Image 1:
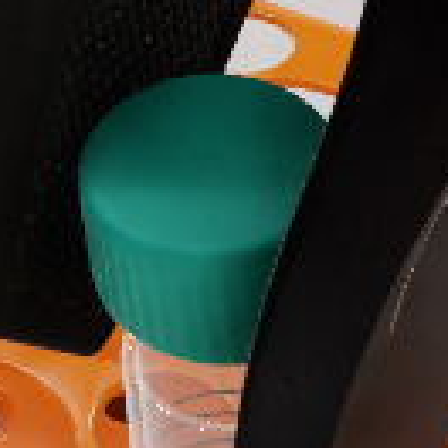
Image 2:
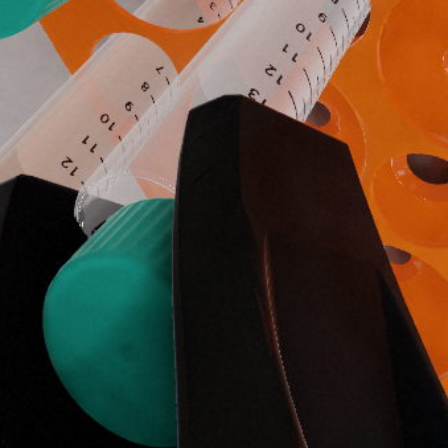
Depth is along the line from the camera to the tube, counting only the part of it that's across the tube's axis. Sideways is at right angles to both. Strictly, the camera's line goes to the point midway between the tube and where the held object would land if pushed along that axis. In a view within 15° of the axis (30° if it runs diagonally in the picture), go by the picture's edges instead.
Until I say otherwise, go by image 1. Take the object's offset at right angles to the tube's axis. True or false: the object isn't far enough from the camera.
False
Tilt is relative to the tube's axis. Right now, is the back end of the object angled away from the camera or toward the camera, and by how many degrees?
Toward the camera, 8 degrees
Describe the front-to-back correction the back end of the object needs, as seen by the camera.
Leaning away from the camera
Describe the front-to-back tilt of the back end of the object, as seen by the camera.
Leaning toward the camera
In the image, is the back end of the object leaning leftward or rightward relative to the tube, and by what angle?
Leftward, 5°
